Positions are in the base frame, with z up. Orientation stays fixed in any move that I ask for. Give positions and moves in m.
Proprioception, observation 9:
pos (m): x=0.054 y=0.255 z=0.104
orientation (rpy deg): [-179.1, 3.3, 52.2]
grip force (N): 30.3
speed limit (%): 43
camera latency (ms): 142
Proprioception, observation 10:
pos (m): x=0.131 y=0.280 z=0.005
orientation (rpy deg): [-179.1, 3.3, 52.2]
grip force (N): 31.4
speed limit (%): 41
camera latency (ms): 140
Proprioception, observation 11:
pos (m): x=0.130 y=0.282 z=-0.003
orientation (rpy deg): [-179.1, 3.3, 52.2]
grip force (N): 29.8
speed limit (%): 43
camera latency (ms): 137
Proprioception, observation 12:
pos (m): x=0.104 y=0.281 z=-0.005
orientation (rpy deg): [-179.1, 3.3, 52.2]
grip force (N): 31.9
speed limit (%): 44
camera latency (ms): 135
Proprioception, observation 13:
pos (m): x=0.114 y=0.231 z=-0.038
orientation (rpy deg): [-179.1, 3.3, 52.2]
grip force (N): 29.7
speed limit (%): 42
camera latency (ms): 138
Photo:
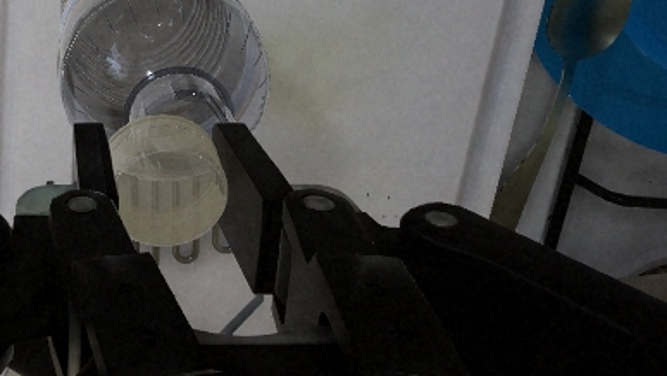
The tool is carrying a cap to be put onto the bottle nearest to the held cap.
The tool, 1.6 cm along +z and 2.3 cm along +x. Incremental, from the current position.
x=0.023 y=0.000 z=0.016
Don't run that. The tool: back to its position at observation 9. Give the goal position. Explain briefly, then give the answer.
Now at x=0.114 y=0.231 z=-0.038
Move by x=-0.060 y=0.024 z=0.142
x: 0.114 - 0.060 = 0.054
y: 0.231 + 0.024 = 0.255
z: -0.038 + 0.142 = 0.104
So: x=0.054 y=0.255 z=0.104
